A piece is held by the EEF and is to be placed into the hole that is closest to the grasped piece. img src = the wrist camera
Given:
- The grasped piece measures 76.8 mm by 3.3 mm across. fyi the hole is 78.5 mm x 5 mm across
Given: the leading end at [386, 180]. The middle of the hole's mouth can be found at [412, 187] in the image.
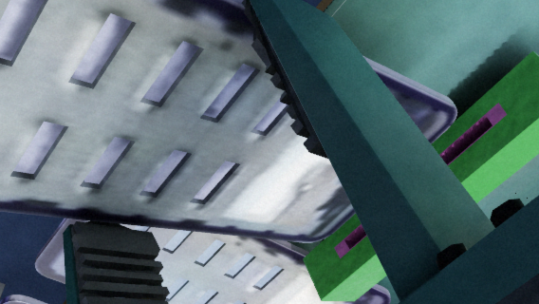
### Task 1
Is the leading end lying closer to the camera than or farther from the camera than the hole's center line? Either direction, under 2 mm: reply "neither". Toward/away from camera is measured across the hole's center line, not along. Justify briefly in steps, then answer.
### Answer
Leading end at [386, 180], hole at [412, 187]
Gap along the axis ≈ 21.5 mm
Pushed straight in, it lands at [418, 188]
Its miss has a component of 6.3 px closer to the camera
Scale that way ≈ 2.19 px/mm
Offset = 6.3 / 2.19 = 2.9 mm
Answer: Closer
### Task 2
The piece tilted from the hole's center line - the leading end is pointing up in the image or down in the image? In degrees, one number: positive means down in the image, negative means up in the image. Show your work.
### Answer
Leading end at [386, 180]
50 mm back along its center line: [289, 155]
If it were straight, that would be at [290, 155]
The difference has a component of 0.9 px down in the image
At about 3.32 px/mm, that's 0.9 / 3.32 = 0.3 mm
Its tail end leans asin(0.3 / 50) = 0° that way
Answer: 0
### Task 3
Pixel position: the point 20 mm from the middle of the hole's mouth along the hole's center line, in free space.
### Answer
[382, 179]
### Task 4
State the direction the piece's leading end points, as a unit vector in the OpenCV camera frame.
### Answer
[0.70, 0.20, 0.69]
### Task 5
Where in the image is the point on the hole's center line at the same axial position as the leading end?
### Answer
[380, 178]
